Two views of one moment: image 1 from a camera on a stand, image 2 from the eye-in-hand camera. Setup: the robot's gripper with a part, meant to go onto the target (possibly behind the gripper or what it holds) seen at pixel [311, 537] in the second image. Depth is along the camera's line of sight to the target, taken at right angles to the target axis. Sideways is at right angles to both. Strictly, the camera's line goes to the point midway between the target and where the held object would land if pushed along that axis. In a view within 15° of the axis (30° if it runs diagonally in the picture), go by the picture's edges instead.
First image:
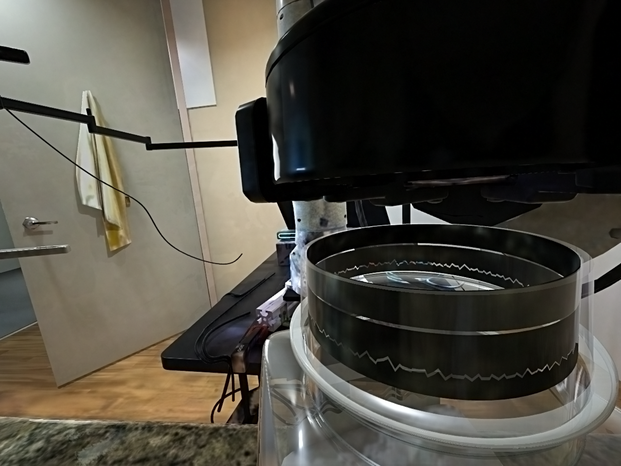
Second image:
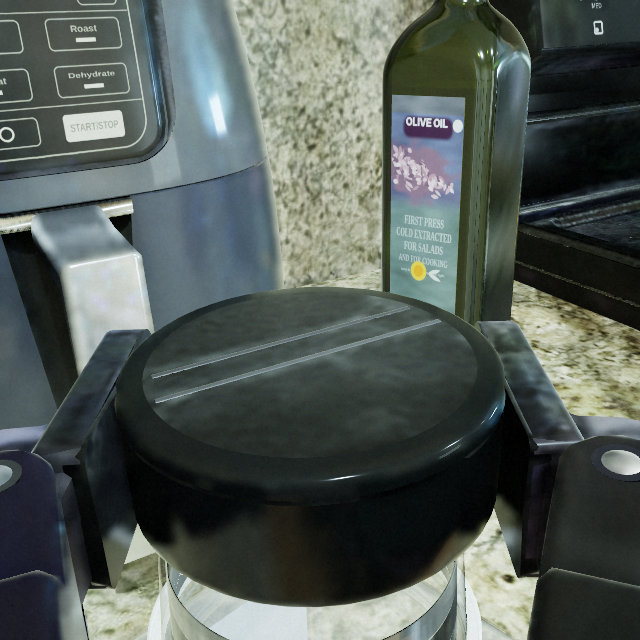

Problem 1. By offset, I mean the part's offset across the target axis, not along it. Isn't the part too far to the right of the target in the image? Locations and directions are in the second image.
Yes
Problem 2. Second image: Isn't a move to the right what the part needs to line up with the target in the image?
No
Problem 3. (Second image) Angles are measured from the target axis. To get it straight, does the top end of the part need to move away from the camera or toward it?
Away
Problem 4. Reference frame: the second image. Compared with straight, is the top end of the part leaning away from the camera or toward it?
Toward
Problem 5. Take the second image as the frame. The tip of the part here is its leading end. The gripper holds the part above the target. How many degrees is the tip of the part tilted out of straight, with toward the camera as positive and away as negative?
-3°
